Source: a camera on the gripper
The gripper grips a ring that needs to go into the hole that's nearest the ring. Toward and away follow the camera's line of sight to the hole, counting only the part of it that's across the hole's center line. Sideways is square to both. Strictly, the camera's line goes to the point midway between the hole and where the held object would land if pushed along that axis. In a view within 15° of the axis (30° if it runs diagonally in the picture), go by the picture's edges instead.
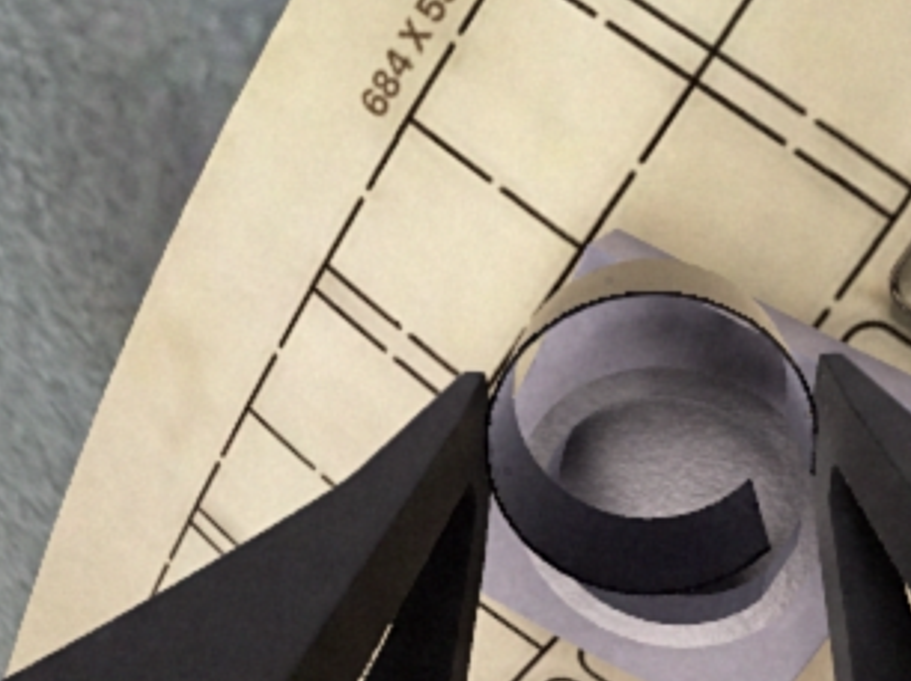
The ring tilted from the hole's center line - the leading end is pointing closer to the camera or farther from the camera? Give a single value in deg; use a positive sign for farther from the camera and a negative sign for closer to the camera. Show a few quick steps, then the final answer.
Leading end at (650, 396)
20 mm back along its center line: (651, 445)
If it were straight, that would be at (618, 444)
The difference has a component of 12.8 px closer to the camera
At about 6.74 px/mm, that's 12.8 / 6.74 = 1.9 mm
Its rear end leans asin(1.9 / 20) = 5° that way, so its leading end points farther from the camera
Answer: 5
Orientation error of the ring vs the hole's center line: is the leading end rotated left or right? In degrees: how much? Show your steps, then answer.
Leading end at (650, 396)
20 mm back along its center line: (651, 445)
If it were straight, that would be at (618, 444)
The difference has a component of 29.6 px right
At about 7.55 px/mm, that's 29.6 / 7.55 = 3.9 mm
Its rear end leans asin(3.9 / 20) = 11° that way, so its leading end points left
Answer: 11° left
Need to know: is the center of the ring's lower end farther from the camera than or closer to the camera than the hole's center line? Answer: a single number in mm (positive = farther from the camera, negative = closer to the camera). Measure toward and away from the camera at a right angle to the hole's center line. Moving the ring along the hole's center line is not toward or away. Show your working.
Leading end at (650, 396), hole at (667, 517)
Gap along the axis ≈ 13.4 mm
Pushed straight in, it lands at (667, 371)
Its miss has a component of 130.9 px closer to the camera
Scale that way ≈ 5.24 px/mm
Offset = 130.9 / 5.24 = 25.0 mm
Answer: -25.0
